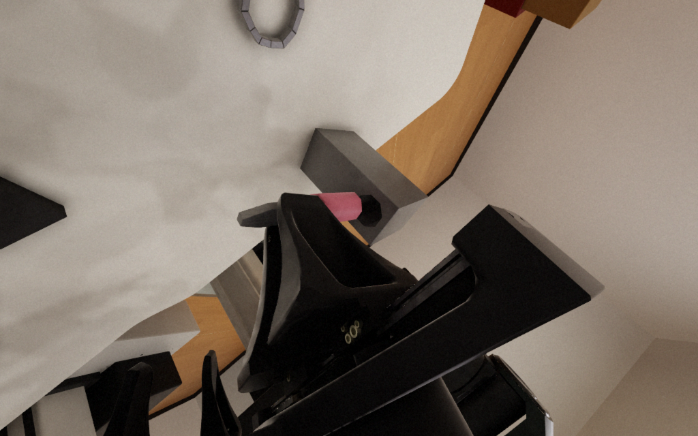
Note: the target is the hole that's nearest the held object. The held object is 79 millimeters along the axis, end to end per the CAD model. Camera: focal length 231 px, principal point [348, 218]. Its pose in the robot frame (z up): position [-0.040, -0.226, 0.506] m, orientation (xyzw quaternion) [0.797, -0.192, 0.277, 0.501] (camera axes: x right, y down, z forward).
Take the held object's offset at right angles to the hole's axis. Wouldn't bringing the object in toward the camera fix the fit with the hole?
Yes

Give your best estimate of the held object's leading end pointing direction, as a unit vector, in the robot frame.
[0.76, -0.65, 0.09]

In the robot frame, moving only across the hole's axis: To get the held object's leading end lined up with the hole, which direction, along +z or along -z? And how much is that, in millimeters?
+z, 7.3 mm

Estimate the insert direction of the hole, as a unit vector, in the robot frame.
[0.81, -0.59, 0.00]

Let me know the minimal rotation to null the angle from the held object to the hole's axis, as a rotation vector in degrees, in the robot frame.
[3, 4, 4]

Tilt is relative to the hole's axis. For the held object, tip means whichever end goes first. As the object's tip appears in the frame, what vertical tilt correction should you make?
Tip tilted up

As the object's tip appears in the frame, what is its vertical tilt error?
Tip tilted down
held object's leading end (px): [352, 205]
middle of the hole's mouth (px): [367, 211]
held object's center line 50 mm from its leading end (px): [293, 211]
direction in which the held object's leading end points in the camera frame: [0.66, -0.11, 0.74]
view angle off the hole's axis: 38°
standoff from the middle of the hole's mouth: 12.0 mm
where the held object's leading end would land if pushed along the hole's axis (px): [362, 202]
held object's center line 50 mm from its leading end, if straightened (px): [295, 222]
